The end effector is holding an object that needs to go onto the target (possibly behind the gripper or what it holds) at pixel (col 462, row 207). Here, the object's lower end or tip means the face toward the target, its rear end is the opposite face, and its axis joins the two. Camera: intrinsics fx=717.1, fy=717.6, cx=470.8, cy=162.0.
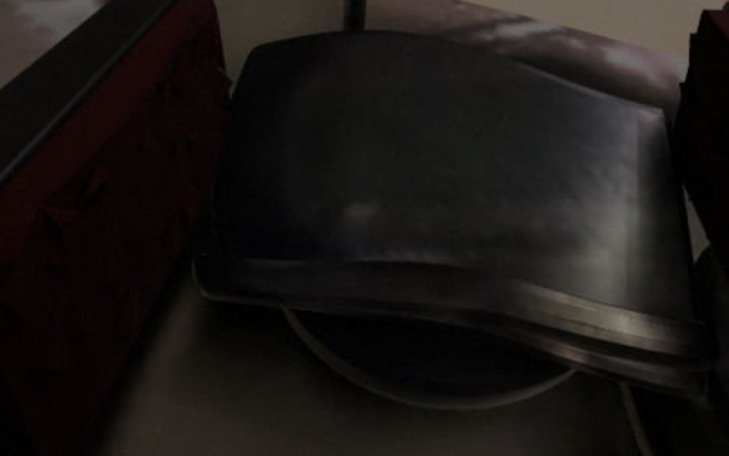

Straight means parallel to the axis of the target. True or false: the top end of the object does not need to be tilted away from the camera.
False
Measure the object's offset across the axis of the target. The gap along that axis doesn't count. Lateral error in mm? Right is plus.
-1 mm
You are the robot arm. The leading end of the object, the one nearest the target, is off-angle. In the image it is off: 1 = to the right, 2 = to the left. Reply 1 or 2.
1
